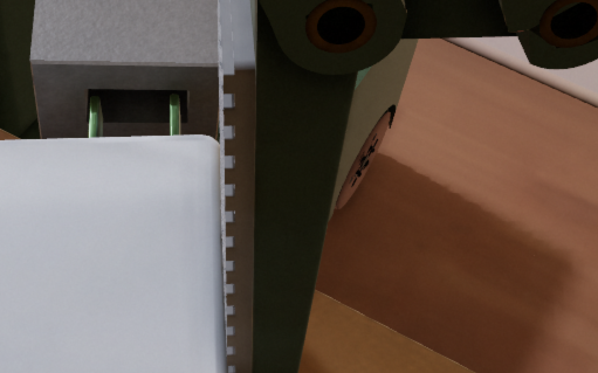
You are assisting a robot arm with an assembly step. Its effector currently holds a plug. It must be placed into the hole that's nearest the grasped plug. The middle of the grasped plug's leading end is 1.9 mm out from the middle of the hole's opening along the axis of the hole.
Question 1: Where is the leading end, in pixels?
(136, 105)

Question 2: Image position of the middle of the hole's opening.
(137, 106)

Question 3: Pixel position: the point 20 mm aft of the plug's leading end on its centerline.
(133, 210)

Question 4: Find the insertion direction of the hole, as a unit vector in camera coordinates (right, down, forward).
[-0.09, -0.81, 0.58]

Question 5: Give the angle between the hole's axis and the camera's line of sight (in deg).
53°

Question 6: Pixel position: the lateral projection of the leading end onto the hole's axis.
(137, 115)

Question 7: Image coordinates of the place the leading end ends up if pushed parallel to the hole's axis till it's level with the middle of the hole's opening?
(136, 97)

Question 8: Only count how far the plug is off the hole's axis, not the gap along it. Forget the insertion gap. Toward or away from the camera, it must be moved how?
Away from the camera

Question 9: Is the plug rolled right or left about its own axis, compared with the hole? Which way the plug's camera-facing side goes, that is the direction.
Left

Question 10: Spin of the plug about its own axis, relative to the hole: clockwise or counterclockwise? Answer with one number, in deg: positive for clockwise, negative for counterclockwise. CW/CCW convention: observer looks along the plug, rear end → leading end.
-4

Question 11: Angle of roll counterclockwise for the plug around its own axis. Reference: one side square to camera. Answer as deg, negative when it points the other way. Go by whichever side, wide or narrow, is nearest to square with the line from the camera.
5

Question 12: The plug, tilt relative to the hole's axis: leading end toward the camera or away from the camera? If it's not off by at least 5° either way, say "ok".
ok
